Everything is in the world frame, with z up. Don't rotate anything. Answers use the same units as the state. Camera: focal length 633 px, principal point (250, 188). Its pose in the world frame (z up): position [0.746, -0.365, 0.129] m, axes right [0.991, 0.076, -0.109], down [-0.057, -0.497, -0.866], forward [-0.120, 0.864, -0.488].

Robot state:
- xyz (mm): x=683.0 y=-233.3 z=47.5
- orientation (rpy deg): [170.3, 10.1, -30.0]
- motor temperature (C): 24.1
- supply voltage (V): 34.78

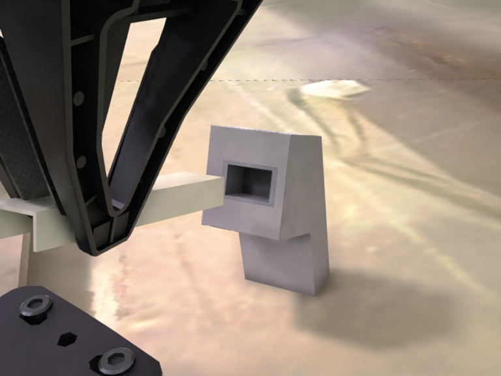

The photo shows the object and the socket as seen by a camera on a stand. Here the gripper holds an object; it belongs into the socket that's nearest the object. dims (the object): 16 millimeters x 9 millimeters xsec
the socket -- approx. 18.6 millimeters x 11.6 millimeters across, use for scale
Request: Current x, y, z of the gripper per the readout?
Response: x=683.0 y=-233.3 z=47.5
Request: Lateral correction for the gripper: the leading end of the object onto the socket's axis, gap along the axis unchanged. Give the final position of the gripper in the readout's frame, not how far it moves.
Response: x=683.2 y=-233.2 z=47.9
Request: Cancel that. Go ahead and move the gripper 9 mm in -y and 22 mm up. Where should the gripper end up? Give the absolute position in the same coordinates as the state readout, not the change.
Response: x=683.0 y=-242.3 z=69.5
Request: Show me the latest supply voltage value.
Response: 34.78 V
